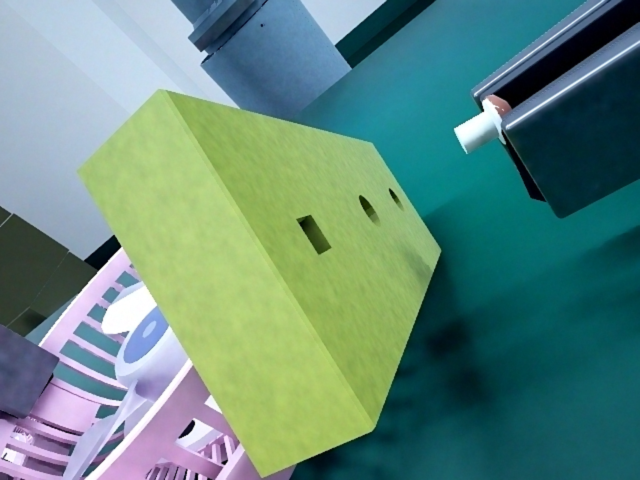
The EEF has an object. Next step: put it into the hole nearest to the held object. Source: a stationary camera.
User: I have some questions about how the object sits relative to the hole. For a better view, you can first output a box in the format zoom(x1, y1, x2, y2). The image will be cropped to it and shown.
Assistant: zoom(360, 90, 570, 300)
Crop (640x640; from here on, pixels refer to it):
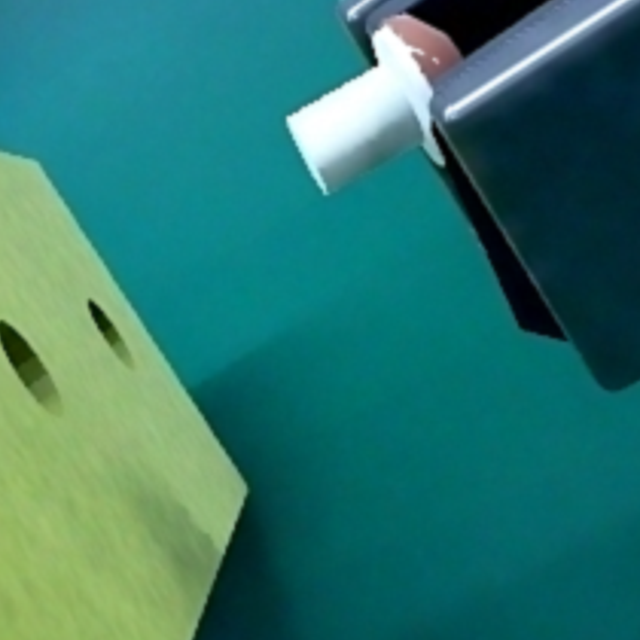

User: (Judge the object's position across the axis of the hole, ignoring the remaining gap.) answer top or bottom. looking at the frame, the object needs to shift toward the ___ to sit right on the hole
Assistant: bottom

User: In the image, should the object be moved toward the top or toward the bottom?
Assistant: Bottom

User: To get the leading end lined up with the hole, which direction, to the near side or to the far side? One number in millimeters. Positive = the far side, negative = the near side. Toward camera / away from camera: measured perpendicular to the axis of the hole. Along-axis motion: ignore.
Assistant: 1.8

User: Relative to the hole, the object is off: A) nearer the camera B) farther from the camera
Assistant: A

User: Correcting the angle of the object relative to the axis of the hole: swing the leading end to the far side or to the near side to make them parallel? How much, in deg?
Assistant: 3.4 deg to the far side

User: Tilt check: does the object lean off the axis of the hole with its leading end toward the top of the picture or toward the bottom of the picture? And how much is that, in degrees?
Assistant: 5.0 deg up

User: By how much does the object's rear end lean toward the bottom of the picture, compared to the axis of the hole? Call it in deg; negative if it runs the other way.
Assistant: 5.0

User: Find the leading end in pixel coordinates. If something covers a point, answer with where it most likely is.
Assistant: [306, 156]

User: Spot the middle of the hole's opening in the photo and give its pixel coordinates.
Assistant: [30, 368]

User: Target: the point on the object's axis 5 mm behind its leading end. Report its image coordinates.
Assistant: [368, 123]

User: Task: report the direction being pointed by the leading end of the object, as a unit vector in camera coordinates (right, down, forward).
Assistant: [-0.84, 0.45, 0.31]

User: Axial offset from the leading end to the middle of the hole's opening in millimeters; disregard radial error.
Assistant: 28.0 mm

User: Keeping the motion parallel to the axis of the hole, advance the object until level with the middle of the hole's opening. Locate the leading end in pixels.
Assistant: [13, 351]

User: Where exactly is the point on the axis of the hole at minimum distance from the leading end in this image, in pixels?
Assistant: [320, 178]
